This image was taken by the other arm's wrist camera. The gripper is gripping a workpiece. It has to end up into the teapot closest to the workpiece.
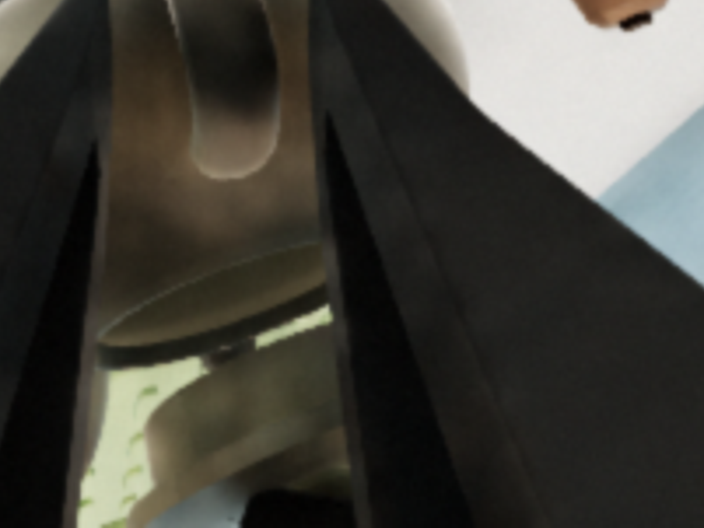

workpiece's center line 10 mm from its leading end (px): [309, 465]
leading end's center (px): [281, 373]
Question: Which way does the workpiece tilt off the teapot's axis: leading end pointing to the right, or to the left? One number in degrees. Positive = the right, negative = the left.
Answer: -0.8
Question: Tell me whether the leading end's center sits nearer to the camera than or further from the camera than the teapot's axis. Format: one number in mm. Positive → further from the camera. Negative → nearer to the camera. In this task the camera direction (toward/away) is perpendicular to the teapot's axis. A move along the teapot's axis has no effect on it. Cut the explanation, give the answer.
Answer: -1.4
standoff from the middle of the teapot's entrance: 9.3 mm
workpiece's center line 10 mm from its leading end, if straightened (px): [308, 466]
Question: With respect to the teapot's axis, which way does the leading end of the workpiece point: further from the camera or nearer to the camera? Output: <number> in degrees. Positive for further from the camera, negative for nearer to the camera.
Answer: 1.1
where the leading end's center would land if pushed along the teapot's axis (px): [258, 294]
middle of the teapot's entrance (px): [242, 303]
